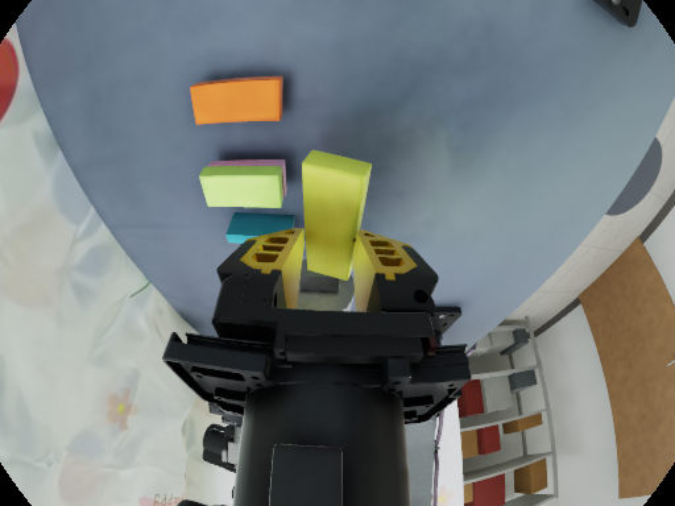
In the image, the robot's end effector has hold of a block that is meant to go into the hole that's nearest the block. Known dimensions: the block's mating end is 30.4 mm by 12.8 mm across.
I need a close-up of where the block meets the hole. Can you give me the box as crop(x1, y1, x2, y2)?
crop(230, 140, 420, 330)
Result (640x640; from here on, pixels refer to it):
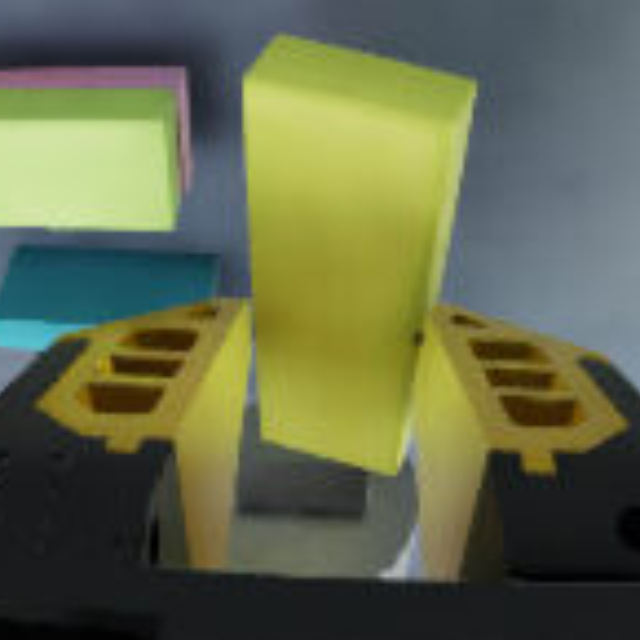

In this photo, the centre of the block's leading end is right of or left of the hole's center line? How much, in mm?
right, 8.0 mm

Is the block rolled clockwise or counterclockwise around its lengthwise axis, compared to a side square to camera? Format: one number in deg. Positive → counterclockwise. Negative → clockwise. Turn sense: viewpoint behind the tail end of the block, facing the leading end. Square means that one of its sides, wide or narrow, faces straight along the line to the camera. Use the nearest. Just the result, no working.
-16

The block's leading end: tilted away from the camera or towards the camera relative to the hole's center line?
away

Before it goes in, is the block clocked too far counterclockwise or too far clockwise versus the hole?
clockwise

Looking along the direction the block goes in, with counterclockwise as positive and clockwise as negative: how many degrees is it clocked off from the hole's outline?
-16°

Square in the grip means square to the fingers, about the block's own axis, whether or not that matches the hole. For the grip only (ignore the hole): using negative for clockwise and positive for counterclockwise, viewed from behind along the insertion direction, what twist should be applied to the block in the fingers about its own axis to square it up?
17°

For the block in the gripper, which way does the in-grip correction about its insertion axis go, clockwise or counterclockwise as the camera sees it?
counterclockwise

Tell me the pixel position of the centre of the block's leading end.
[337, 437]

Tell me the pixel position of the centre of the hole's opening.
[298, 491]

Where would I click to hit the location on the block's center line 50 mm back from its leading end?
[347, 283]

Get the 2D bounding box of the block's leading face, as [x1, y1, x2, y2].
[262, 398, 412, 475]

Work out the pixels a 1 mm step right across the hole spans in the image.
4.3

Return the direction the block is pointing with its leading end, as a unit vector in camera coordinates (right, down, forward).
[-0.06, 0.57, 0.82]

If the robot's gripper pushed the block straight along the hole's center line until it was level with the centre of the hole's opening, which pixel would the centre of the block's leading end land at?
[332, 491]

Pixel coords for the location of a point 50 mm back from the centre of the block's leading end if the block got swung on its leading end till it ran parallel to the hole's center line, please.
[351, 268]
